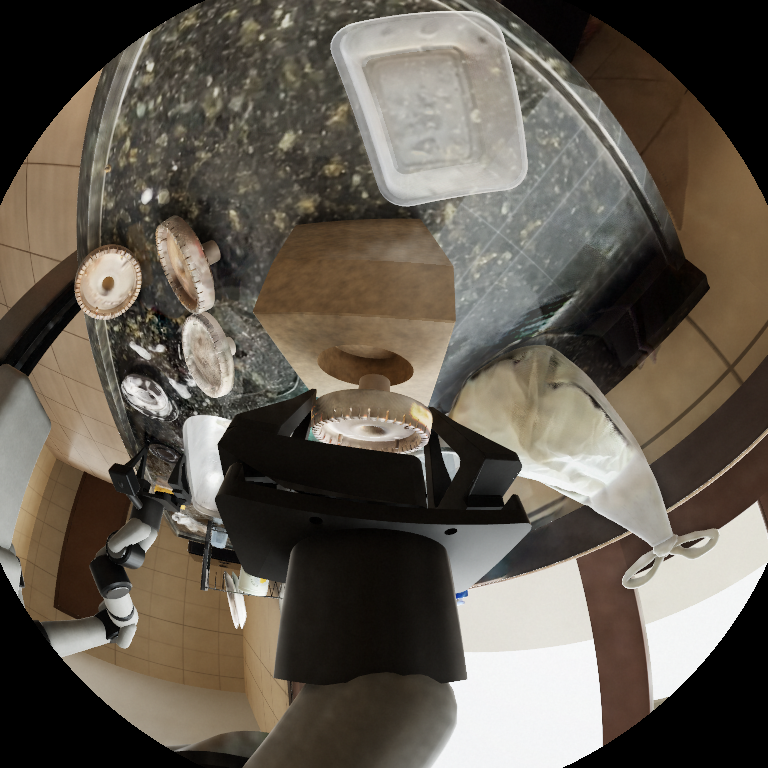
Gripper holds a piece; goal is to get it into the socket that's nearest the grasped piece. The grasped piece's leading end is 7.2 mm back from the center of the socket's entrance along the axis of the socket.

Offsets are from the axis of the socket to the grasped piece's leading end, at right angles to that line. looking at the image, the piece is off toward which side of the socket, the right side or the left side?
the right side
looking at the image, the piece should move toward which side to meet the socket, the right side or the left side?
the left side
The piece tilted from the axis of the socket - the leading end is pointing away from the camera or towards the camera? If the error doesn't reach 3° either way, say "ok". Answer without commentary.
away
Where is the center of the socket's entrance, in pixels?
(365, 368)
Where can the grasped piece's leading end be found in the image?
(374, 381)
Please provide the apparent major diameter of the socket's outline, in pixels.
97 px
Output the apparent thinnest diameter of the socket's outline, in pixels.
40 px
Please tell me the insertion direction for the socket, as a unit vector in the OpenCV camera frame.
[0.10, -0.92, 0.37]
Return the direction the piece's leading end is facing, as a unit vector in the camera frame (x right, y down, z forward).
[0.06, -0.87, 0.49]
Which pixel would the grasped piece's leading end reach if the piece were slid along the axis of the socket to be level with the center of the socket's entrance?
(376, 370)
